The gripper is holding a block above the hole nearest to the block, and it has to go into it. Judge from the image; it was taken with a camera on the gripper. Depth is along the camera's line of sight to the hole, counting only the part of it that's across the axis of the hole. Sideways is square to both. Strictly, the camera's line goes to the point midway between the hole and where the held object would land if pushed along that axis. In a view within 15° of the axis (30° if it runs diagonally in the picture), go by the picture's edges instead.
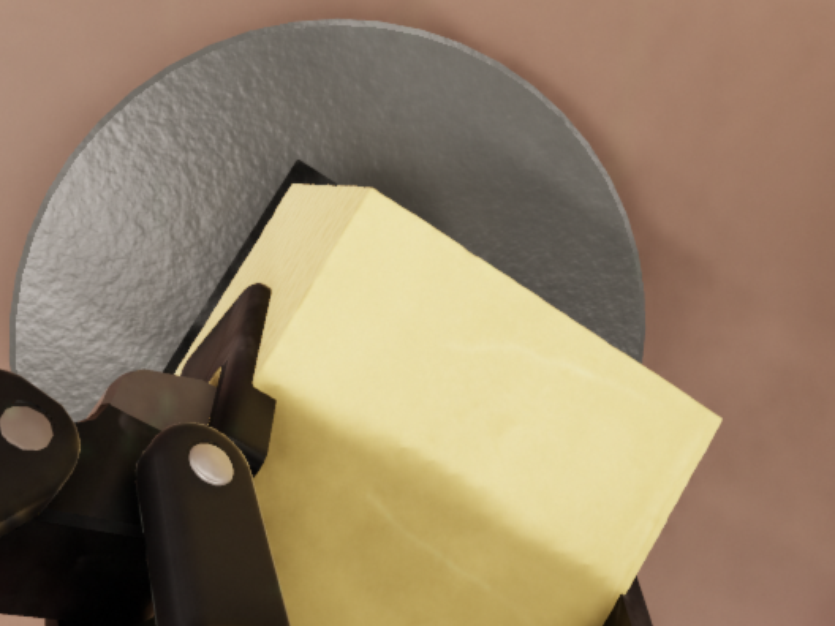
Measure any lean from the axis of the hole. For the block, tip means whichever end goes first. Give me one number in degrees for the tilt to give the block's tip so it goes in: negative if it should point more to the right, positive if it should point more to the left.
-8°
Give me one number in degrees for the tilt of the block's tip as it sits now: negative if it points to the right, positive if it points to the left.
+8°
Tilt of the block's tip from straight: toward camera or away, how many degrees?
Away, 3°
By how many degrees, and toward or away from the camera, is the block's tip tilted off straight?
3 degrees, away from the camera.
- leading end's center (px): (343, 394)
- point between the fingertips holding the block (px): (400, 414)
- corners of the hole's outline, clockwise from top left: (297, 158), (525, 302), (383, 519), (150, 389)
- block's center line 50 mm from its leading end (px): (425, 478)
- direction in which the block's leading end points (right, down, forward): [-0.24, -0.02, 0.97]
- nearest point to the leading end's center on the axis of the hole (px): (361, 390)
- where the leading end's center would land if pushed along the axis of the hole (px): (327, 347)
